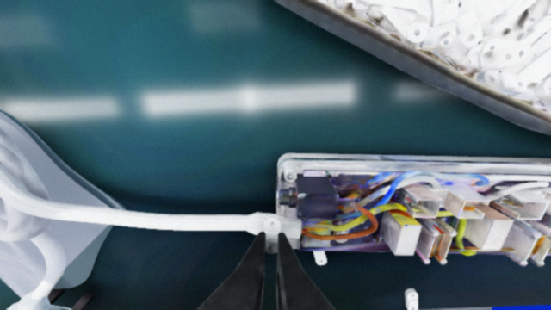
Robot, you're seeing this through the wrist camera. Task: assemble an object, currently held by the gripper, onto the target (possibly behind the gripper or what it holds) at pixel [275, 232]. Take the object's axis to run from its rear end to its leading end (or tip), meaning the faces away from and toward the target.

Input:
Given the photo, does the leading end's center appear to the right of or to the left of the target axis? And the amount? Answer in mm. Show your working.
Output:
Leading end at (272, 232), target at (275, 232)
Gap along the axis ≈ 4.5 mm
Pushed straight on, it lands at (272, 226)
Its miss has a component of 3.2 px to the left
Scale that way ≈ 1.89 px/mm
Offset = 3.2 / 1.89 = 1.7 mm
Answer: left, 1.7 mm

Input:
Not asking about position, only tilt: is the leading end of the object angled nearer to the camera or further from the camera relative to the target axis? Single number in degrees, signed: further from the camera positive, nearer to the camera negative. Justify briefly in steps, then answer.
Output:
Leading end at (272, 232)
10 mm back along its center line: (271, 246)
If it were straight, that would be at (271, 247)
The difference has a component of 0.3 px nearer to the camera
At about 1.76 px/mm, that's 0.3 / 1.76 = 0.2 mm
Its rear end leans asin(0.2 / 10) = 1° that way, so its leading end points further from the camera
Answer: 1

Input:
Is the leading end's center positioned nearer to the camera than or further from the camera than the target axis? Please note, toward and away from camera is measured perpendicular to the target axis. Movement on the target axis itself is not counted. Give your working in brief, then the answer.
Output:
Leading end at (272, 232), target at (275, 232)
Gap along the axis ≈ 4.5 mm
Pushed straight on, it lands at (272, 226)
Its miss has a component of 5.5 px nearer to the camera
Scale that way ≈ 1.58 px/mm
Offset = 5.5 / 1.58 = 3.5 mm
Answer: nearer

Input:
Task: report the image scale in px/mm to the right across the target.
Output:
1.9

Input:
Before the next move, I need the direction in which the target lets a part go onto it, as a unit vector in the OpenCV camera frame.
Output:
[0.01, -0.31, 0.95]

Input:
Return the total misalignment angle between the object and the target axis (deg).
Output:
1°
